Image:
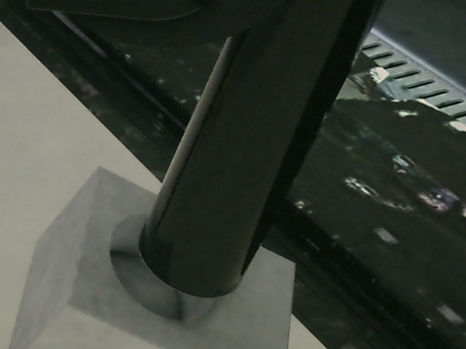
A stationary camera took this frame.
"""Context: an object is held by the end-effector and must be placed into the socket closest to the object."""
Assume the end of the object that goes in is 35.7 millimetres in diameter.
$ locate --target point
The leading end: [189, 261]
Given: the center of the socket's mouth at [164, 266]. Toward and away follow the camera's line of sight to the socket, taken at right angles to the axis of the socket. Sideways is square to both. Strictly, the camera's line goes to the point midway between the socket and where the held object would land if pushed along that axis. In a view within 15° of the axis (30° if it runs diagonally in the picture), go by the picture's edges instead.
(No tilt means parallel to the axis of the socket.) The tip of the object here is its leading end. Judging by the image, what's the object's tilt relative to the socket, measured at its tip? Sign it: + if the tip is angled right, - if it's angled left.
15.1°

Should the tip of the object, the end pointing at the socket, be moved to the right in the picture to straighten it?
No

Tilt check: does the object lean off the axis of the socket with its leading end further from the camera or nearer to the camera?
nearer

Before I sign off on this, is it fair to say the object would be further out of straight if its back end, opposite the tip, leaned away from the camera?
Yes

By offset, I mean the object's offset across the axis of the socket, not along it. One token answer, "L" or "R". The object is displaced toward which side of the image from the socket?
R

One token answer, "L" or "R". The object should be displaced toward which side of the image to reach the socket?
L

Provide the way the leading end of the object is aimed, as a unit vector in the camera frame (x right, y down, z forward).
[-0.34, 0.74, 0.58]

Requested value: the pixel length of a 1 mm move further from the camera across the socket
2.2

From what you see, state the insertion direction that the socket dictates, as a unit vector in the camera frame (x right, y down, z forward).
[-0.51, 0.55, 0.66]

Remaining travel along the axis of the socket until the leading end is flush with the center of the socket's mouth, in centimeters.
0.65 cm

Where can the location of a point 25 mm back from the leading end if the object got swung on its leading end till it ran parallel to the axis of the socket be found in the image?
[232, 218]

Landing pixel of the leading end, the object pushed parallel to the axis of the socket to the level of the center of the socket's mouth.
[179, 271]

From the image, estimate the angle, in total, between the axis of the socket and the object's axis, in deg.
15.7
